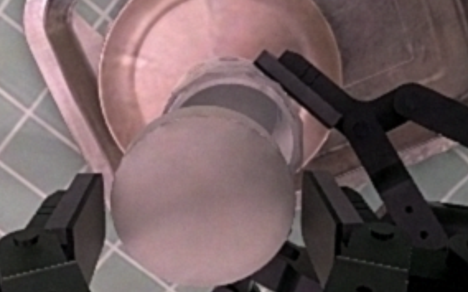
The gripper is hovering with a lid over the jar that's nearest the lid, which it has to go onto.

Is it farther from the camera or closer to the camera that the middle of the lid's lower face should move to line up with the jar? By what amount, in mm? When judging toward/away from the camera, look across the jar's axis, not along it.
closer, 9.4 mm

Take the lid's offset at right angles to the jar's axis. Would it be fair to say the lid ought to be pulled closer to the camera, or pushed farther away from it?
pulled

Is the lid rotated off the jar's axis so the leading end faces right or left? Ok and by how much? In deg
left, 0.8°

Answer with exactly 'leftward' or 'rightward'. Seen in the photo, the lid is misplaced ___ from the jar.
leftward

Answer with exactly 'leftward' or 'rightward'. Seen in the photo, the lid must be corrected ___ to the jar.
rightward
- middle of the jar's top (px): x=229, y=145
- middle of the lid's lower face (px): x=209, y=192
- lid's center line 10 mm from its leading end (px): x=209, y=206
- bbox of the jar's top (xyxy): [162, 77, 298, 208]
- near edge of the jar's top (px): x=225, y=77
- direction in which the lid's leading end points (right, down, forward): [-0.03, -0.24, 0.97]
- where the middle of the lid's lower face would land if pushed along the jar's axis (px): x=209, y=173
